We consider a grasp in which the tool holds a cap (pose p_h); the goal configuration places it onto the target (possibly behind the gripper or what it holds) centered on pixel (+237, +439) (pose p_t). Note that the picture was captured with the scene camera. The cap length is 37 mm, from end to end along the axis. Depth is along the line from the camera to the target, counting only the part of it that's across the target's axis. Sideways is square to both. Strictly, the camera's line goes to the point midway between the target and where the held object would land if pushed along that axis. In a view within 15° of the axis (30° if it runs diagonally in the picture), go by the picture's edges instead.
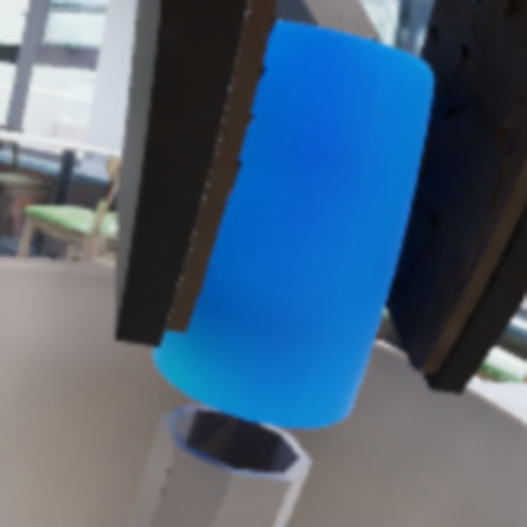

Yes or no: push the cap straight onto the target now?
No. Tilt the cap's rear end 4° away from the viewer, pivoting on its lower end. Then guide it straight on.
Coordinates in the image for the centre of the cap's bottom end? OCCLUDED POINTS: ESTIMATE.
x=253, y=376
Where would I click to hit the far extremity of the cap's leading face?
x=263, y=344
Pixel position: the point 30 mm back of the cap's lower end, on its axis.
x=314, y=110
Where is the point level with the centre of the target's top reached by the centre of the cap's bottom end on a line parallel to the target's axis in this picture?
x=233, y=438
